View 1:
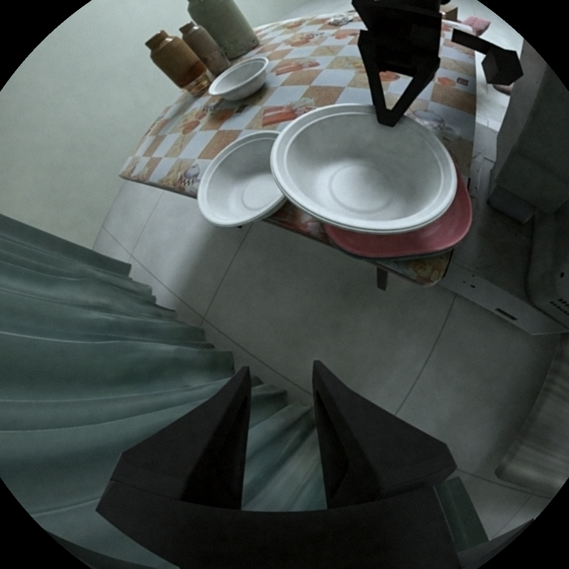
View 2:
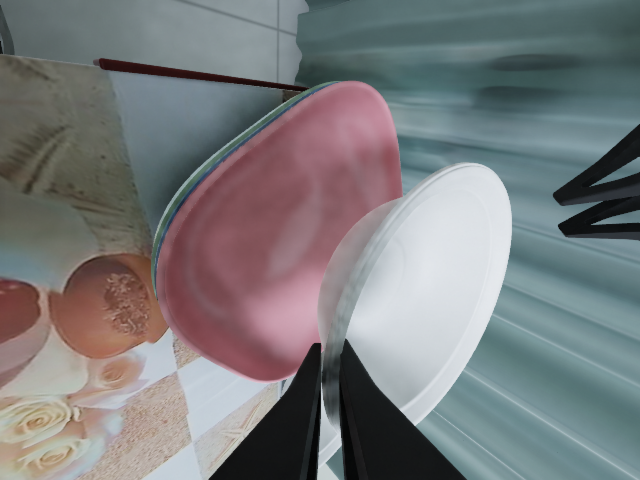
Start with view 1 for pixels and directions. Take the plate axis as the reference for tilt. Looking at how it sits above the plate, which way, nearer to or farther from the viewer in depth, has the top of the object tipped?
Away from the viewer

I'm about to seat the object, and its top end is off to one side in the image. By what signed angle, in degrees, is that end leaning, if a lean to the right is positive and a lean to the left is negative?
10.7°

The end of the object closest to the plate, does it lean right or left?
It leans left.

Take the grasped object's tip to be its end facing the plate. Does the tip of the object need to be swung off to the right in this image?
Yes.

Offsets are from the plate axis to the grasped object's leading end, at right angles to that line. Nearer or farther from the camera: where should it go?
farther

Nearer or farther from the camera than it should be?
nearer

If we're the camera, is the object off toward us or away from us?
toward us

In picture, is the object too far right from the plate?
No
